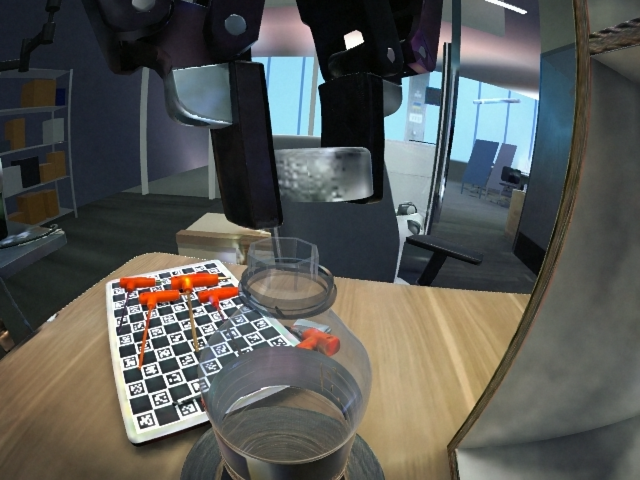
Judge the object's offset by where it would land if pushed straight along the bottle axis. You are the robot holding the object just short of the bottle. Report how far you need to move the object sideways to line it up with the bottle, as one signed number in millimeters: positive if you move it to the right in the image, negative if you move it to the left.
-9 mm
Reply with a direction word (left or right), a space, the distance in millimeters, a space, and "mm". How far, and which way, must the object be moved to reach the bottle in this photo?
left 9 mm
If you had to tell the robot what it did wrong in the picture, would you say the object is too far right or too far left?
I'd say it's too far right.
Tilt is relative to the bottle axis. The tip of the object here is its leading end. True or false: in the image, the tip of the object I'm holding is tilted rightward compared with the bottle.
True
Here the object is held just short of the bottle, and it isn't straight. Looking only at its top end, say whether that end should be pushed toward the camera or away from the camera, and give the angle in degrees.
Toward the camera, 3°
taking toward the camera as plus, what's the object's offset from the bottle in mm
+4 mm
